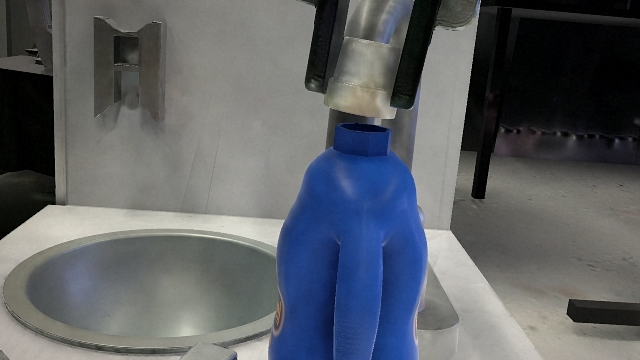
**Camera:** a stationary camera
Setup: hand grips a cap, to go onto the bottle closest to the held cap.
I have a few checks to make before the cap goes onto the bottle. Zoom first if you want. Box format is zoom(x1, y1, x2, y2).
zoom(280, 30, 420, 170)
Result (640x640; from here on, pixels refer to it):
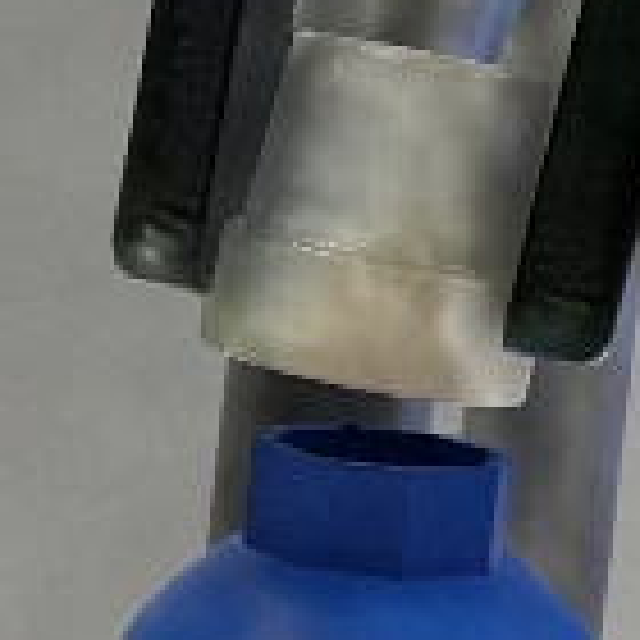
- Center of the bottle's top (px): [382, 445]
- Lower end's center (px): [359, 371]
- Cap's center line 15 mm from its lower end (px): [401, 171]
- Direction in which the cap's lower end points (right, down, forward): [-0.19, 0.95, 0.24]
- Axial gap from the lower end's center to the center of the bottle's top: 5 mm
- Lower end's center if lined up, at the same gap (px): [389, 374]
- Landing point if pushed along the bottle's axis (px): [352, 442]

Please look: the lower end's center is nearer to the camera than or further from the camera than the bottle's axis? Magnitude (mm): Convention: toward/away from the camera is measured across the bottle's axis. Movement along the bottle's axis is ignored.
Hard to tell from this view: somewhere between 4 mm nearer and 6 mm further. A closer look or another angle would help.

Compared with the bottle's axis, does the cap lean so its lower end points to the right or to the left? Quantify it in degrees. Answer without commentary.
Left, 6°

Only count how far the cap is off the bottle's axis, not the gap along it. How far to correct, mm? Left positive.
-2 mm
